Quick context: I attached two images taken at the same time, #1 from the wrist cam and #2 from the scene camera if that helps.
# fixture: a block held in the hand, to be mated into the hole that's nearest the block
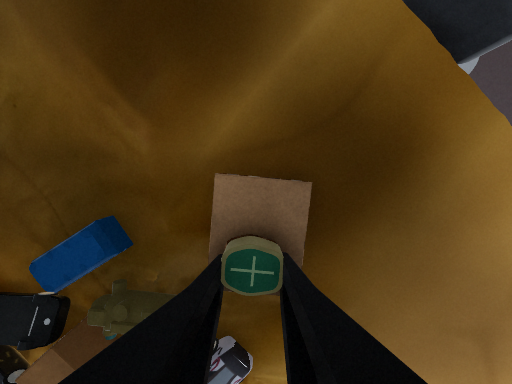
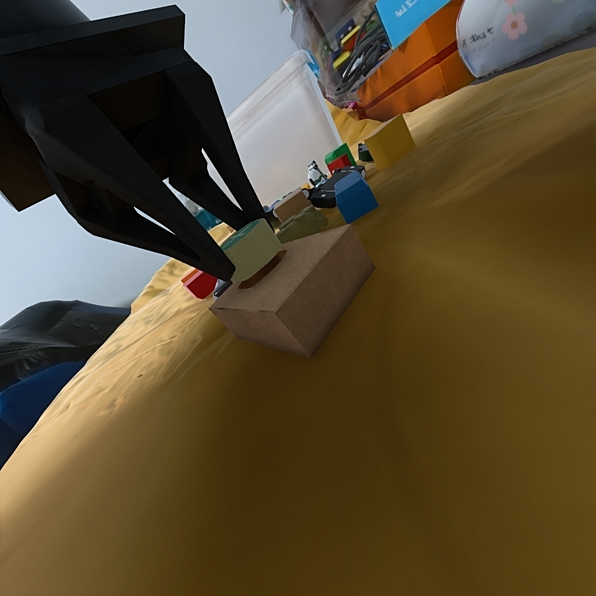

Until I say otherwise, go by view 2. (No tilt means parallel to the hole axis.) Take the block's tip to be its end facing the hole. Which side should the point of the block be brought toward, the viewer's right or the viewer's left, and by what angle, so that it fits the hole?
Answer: The viewer's right, 2°
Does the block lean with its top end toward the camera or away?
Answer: toward
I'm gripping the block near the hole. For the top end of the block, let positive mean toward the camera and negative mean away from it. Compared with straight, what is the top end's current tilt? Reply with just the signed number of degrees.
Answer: 3
